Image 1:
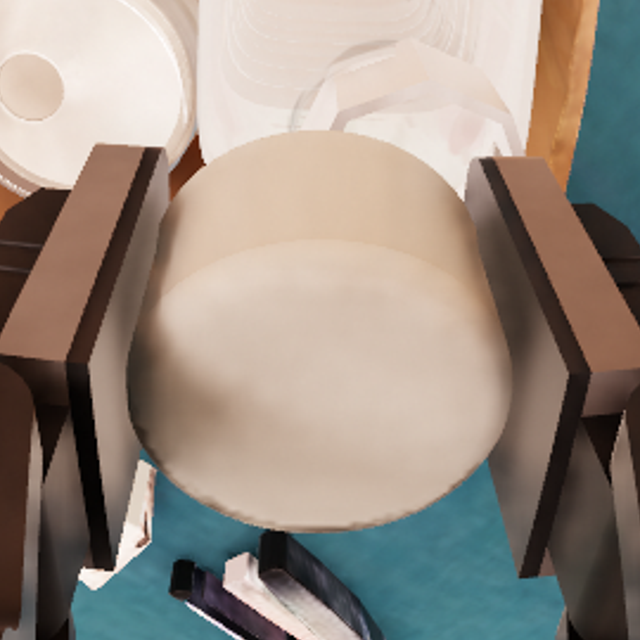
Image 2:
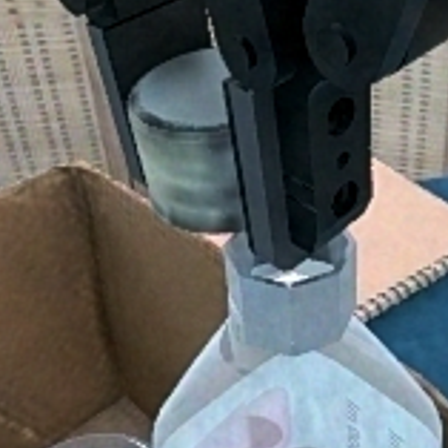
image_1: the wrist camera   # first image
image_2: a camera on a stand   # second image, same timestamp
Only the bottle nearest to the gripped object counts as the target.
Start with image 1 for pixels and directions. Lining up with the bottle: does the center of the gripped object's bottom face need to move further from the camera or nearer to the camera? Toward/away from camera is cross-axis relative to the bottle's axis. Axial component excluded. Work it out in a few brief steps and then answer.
Image 1: leading end at (316, 275), bottle at (419, 195)
Image 2: leading end at (232, 180), bottle at (289, 243)
Let g be the gap along the axis, d the offset away from image 1's camera, and s the offset to the right in image 1
s ≈ -11.6 mm
In image 1 it looks 5.1 mm out along the axis: 0.43 g + 0.9 d + 0.12 s = 5.1
In image 2 it looks 12.8 mm out along the axis: 0.79 g - 0.49 d - 0.37 s = 12.8
Solving: g = 11.8 mm, d = 1.6 mm
So: Nearer
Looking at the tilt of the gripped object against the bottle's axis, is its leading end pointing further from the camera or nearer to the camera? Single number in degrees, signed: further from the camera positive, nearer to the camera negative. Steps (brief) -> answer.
Leading end at (316, 275)
20 mm back along its center line: (319, 408)
If it were straight, that would be at (319, 393)
The difference has a component of 14.9 px further from the camera
At about 9.74 px/mm, that's 14.9 / 9.74 = 1.5 mm
Its tail end leans asin(1.5 / 20) = 4° that way, so its leading end points nearer to the camera
So: -4
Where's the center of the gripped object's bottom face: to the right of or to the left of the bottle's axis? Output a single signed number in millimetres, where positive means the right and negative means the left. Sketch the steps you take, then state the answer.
Leading end at (316, 275), bottle at (419, 195)
Gap along the axis ≈ 11.8 mm
Pushed straight on, it lands at (315, 224)
Its miss has a component of 107.0 px to the left
Scale that way ≈ 9.18 px/mm
Offset = 107.0 / 9.18 = 11.7 mm
So: -11.7
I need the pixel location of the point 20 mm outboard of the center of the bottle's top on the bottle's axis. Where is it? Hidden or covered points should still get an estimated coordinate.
(444, 285)
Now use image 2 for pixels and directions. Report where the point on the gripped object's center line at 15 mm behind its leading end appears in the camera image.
(219, 114)
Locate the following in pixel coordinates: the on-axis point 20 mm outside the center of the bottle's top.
(283, 156)
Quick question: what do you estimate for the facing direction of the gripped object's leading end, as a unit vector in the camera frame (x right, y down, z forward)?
[0.09, 0.79, 0.60]
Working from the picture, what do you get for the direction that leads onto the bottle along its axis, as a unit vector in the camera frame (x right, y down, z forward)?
[0.04, 0.83, 0.56]
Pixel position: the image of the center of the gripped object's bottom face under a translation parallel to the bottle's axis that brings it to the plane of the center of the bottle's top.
(237, 229)
